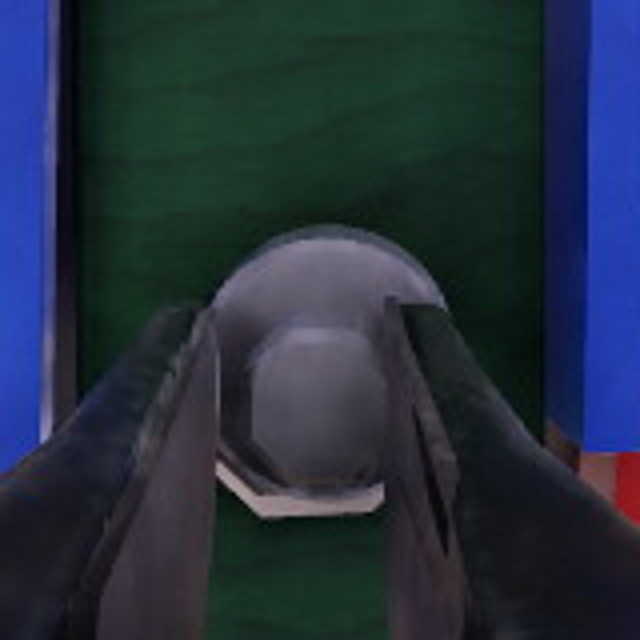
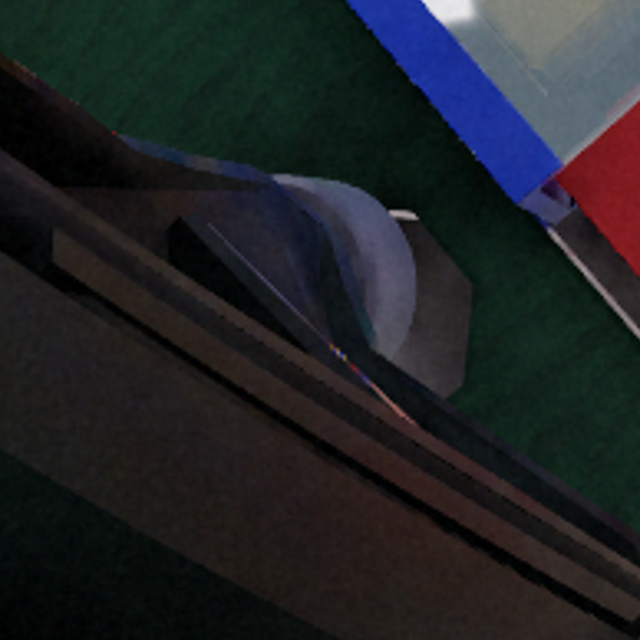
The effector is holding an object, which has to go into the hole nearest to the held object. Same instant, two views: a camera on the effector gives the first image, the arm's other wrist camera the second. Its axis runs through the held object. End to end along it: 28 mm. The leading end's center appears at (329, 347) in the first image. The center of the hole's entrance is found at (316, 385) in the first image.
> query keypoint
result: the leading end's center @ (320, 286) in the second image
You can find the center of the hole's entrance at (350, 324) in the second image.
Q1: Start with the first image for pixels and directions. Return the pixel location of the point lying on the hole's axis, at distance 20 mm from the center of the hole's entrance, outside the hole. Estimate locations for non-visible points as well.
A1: (339, 432)

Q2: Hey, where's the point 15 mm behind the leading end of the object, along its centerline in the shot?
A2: (325, 378)

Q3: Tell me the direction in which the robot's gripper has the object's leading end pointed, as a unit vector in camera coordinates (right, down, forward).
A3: [0.00, -0.05, 1.00]

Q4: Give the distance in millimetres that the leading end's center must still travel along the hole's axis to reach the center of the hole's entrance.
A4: 4.3 mm

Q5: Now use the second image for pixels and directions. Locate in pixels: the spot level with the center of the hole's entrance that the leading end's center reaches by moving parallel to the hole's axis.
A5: (332, 289)

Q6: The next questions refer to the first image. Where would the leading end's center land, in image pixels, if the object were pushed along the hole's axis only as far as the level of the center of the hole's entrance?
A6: (325, 339)

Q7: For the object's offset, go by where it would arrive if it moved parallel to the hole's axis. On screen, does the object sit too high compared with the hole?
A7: Yes

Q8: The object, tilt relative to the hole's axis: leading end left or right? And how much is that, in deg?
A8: 8° right

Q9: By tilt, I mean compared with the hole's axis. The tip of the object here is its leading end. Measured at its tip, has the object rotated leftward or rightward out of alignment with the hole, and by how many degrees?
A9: Rightward, 8°

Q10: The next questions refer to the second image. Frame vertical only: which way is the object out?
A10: Toward the top
